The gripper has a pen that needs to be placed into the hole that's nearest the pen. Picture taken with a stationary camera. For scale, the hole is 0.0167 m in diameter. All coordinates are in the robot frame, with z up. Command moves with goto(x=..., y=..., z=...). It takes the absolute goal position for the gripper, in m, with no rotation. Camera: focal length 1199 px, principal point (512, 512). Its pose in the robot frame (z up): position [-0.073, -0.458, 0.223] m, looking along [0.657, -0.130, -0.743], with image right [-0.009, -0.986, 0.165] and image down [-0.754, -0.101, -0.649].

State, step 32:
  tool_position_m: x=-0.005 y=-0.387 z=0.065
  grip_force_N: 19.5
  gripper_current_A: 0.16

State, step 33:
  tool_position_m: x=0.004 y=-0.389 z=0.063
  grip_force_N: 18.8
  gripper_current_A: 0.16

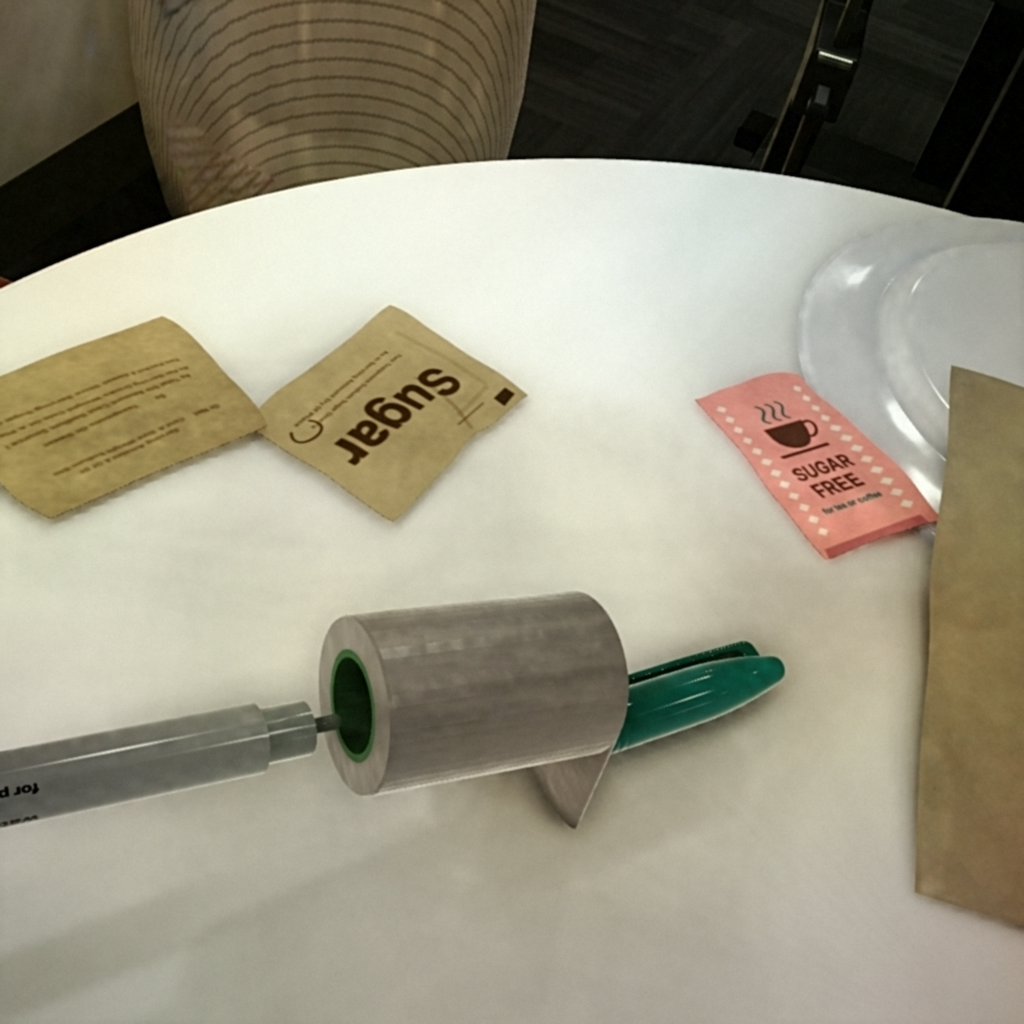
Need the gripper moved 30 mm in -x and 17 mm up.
goto(x=-0.026, y=-0.389, z=0.080)

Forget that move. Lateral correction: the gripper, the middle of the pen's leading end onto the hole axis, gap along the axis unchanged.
goto(x=0.004, y=-0.390, z=0.067)

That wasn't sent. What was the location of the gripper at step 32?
x=-0.005 y=-0.387 z=0.065

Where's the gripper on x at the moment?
0.004
